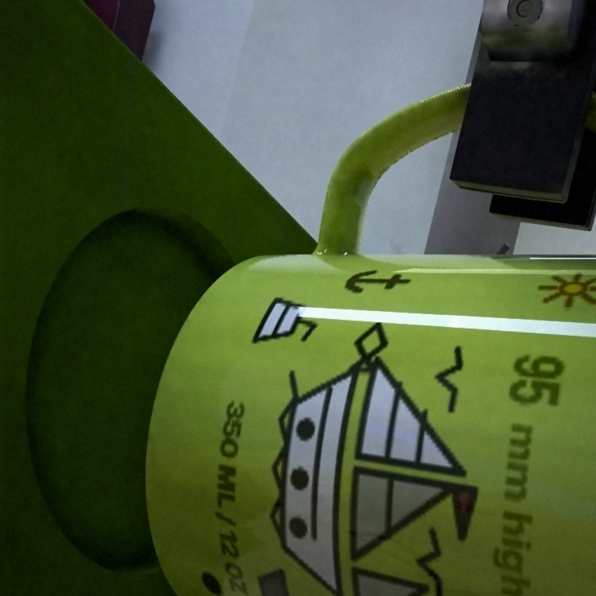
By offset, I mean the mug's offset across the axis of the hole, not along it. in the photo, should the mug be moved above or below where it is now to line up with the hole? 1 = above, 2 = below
1
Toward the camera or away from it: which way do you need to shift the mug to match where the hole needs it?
Toward
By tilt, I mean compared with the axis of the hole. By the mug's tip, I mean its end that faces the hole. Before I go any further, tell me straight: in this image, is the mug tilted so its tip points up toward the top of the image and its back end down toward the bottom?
Yes
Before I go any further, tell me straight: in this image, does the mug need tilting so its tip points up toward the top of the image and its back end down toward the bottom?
No
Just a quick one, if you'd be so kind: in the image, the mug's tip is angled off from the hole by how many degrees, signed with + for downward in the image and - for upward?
-5°
